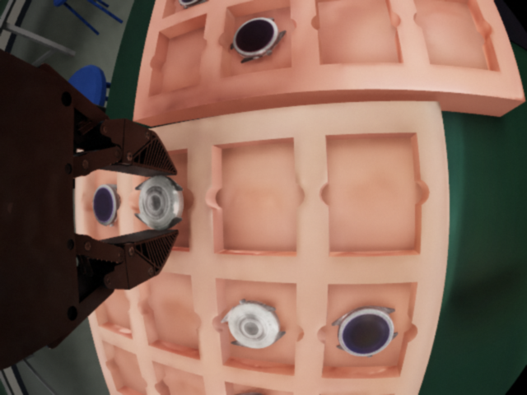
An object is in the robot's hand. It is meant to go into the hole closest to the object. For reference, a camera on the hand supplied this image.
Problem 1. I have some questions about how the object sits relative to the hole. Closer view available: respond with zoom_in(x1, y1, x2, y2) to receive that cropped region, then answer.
zoom_in(60, 90, 250, 280)
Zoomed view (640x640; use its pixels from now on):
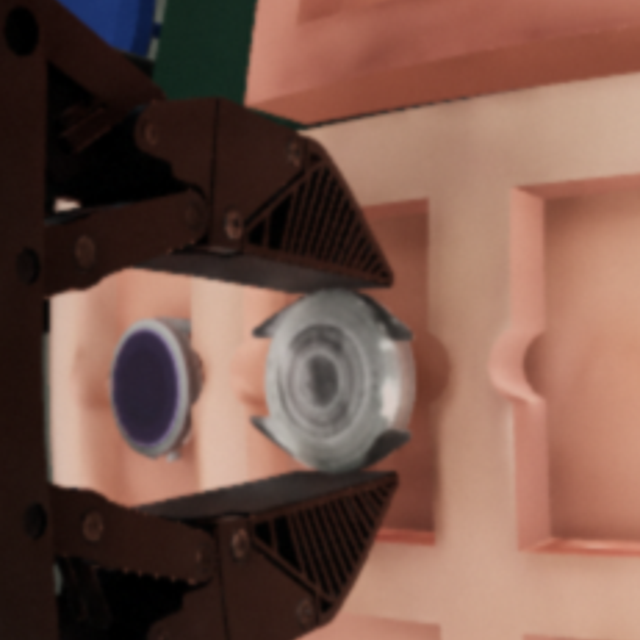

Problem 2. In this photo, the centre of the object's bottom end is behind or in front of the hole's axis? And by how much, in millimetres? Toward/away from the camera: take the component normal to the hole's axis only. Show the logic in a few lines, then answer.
Leading end at [347, 380], hole at [330, 374]
Gap along the axis ≈ 3.0 mm
Pushed straight in, it lands at [355, 380]
Its miss has a component of 25.3 px toward the viewer
Scale that way ≈ 3.17 px/mm
Offset = 25.3 / 3.17 = 8.0 mm
Answer: In front, 8.0 mm
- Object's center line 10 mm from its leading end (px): [320, 381]
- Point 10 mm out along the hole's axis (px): [302, 375]
